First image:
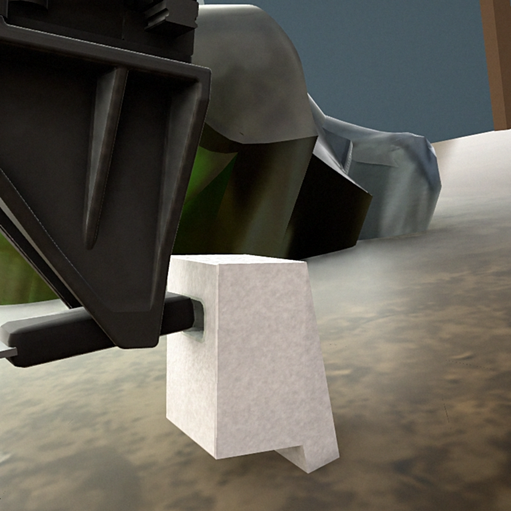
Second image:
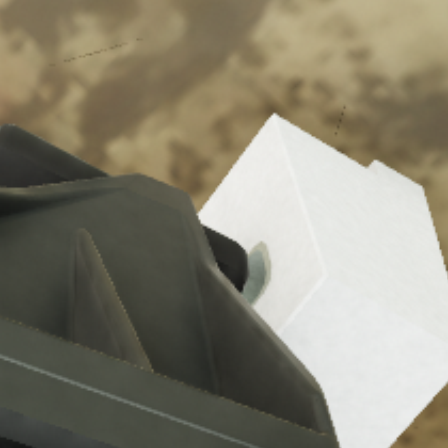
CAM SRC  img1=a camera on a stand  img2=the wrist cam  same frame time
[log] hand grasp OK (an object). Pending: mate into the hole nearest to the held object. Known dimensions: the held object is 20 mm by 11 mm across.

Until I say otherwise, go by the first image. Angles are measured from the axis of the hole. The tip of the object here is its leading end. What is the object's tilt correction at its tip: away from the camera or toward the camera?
The tip needs 4° toward the camera.

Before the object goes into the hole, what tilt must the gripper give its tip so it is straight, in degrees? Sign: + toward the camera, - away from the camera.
+4°

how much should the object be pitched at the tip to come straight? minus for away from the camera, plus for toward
+4°

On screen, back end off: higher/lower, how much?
Lower, 8°

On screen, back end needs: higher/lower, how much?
Higher, 8°

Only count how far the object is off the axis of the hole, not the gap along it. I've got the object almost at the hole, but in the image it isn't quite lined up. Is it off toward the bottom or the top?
top

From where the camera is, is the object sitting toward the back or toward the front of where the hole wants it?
back

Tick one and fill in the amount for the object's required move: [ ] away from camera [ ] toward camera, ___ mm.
Toward camera, 1.0 mm

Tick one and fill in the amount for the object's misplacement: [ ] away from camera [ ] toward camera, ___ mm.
Away from camera, 1.0 mm
